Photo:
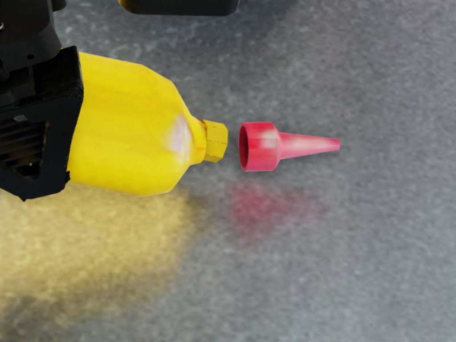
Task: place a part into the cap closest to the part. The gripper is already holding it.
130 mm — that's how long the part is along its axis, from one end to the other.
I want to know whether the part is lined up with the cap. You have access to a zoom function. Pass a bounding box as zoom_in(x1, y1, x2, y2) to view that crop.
zoom_in(100, 40, 280, 220)
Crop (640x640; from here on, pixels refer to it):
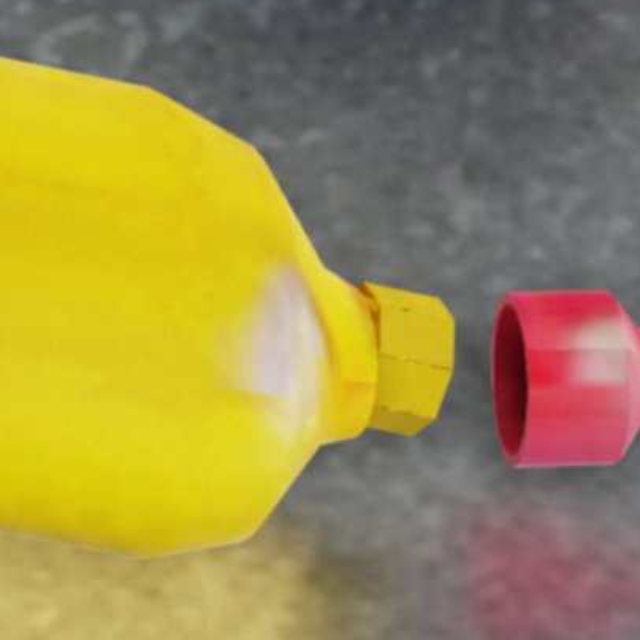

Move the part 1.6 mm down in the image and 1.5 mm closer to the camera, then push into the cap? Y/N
No. Swing the part's rear end 12.1° down in the image and 12.8° farther from the camera, pivoting on its leading end. Then make that move, and push it straight in.

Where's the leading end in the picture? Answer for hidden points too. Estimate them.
(425, 367)

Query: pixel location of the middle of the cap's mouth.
(511, 380)

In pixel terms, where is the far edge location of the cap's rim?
(496, 380)

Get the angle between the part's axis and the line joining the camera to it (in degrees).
67.1

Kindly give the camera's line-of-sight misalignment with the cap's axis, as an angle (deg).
78.6

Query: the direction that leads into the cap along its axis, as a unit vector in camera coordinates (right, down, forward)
[0.98, -0.03, 0.19]

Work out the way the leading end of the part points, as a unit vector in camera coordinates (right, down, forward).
[0.90, 0.18, 0.40]

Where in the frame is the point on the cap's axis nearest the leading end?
(428, 382)

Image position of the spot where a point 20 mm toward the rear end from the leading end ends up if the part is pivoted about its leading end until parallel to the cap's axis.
(245, 371)

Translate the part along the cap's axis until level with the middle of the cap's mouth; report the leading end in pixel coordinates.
(508, 365)
